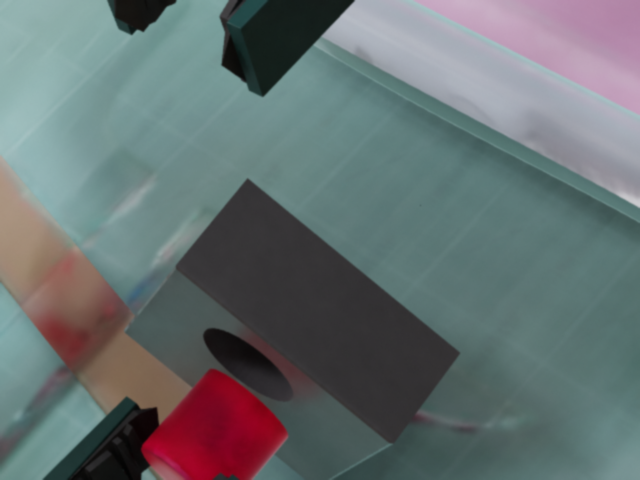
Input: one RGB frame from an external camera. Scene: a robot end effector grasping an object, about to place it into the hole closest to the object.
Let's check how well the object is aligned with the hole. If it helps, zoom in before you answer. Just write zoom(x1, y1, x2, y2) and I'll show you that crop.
zoom(120, 210, 390, 480)
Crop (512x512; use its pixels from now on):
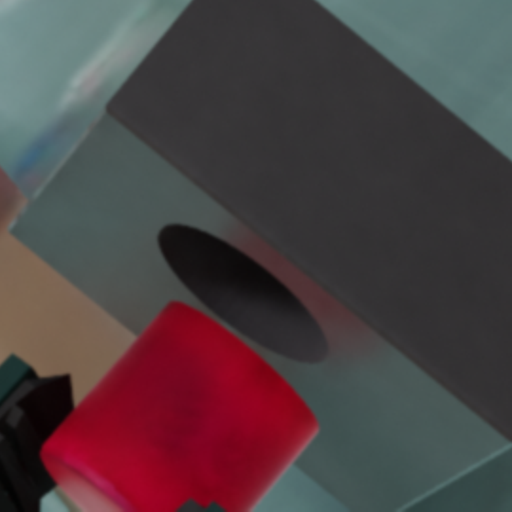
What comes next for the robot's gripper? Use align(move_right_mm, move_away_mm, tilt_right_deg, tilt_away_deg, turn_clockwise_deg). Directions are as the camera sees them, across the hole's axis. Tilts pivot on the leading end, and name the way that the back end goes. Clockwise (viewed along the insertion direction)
align(-6.6, -1.1, 3, -6, 0)
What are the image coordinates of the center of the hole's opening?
[242, 294]
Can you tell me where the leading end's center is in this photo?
[243, 366]
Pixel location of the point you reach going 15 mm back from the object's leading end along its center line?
[175, 444]
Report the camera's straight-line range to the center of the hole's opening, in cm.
56.9 cm
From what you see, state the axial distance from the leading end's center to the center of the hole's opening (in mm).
8
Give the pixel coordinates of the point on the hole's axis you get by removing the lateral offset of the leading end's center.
[208, 336]
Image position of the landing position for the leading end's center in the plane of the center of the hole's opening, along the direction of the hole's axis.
[276, 324]
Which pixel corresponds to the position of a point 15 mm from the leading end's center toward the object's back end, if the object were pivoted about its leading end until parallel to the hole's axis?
[181, 446]
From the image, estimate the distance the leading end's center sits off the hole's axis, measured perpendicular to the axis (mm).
7
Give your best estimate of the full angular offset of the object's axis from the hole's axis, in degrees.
7
